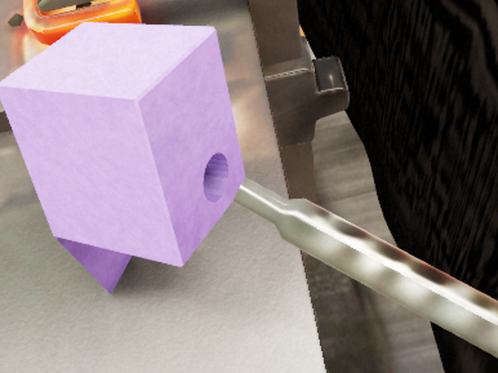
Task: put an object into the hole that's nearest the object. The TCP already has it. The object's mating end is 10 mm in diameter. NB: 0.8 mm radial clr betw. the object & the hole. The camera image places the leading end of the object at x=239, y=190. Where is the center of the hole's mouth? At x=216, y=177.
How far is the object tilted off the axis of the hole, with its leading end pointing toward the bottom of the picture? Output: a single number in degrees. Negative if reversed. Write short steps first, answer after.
Leading end at x=239, y=190
50 mm back along its center line: x=456, y=307
If it were straight, that would be at x=483, y=230
The difference has a component of 85.2 px toward the bottom of the picture
At about 5.25 px/mm, that's 85.2 / 5.25 = 16.2 mm
Its back end leans asin(16.2 / 50) = 19° that way, so its leading end points toward the top of the picture
Answer: -19

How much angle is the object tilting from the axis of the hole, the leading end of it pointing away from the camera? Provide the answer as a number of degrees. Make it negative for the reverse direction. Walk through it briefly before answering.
If it were straight, the object would be seen about 63° from end-on
It's seen about 83° from end-on
Its back end leans 83 - 63 = 20° further from the camera, so its leading end points nearer to the camera
Answer: -20

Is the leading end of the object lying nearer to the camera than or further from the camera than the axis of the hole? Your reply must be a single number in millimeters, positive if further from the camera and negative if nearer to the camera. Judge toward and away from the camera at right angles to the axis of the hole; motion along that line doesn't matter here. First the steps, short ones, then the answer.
Leading end at x=239, y=190, hole at x=216, y=177
Gap along the axis ≈ 9.1 mm
Pushed straight in, it lands at x=204, y=184
Its miss has a component of 10.9 px nearer to the camera
Scale that way ≈ 2.17 px/mm
Offset = 10.9 / 2.17 = 5.0 mm
Answer: -5.0

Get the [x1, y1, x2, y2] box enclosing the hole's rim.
[203, 152, 228, 202]

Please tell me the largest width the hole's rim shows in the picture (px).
51

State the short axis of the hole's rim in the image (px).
24

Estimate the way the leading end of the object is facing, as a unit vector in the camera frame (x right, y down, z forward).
[-0.86, -0.46, 0.22]

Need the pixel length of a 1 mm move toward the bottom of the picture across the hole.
4.4

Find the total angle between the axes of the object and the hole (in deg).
27
